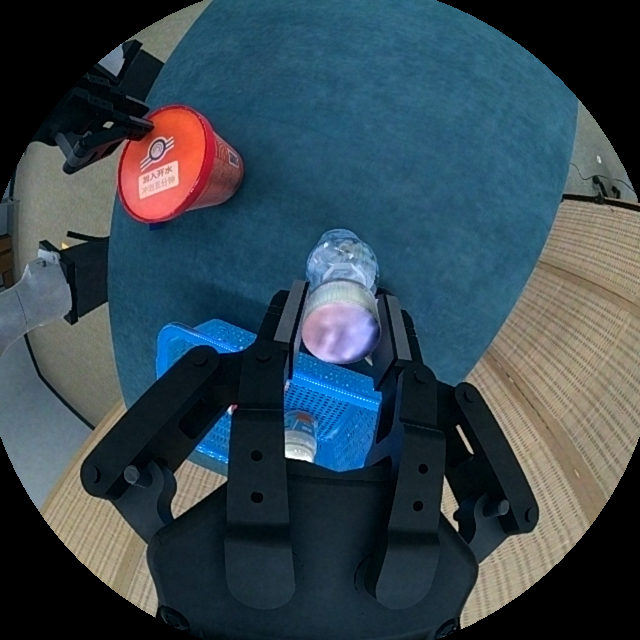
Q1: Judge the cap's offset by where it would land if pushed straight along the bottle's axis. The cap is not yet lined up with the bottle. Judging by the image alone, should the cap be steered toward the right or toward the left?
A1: Toward the right

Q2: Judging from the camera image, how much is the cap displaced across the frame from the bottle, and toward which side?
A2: 2 mm toward the left

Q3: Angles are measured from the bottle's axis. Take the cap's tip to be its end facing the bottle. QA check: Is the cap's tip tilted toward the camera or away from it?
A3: The tip is tilted 9.4° toward the camera.

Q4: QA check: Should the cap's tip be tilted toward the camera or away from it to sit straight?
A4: The tip should be tilted 9.4° away from the camera.
